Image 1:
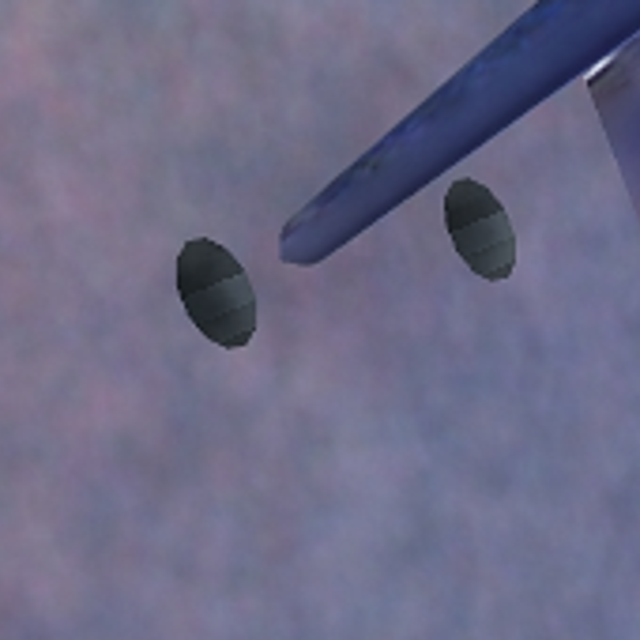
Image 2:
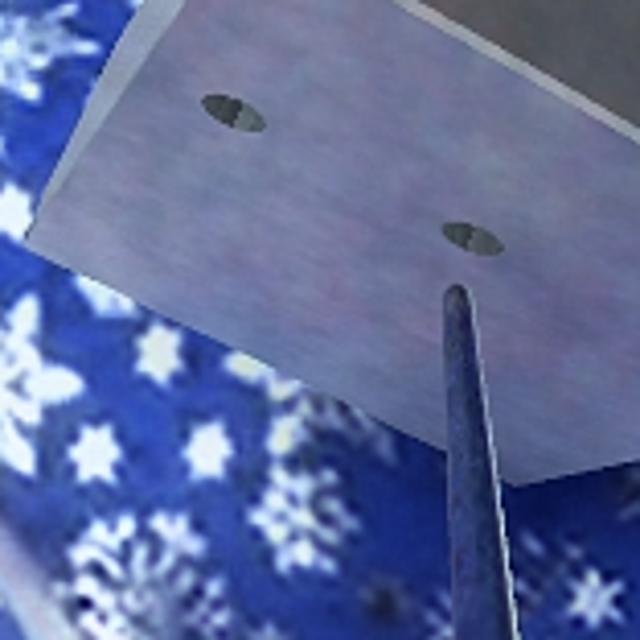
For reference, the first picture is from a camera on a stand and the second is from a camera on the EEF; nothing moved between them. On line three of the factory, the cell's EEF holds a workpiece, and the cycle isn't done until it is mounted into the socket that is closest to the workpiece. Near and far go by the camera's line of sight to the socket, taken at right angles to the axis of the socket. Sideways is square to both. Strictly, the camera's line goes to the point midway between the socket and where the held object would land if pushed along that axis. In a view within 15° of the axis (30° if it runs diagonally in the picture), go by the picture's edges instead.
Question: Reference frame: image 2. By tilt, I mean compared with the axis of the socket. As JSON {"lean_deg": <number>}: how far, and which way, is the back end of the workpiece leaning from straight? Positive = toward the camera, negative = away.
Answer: {"lean_deg": 10.2}

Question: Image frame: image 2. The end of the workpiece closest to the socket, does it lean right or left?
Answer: It leans left.

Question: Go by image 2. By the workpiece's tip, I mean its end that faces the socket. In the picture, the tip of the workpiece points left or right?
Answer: left
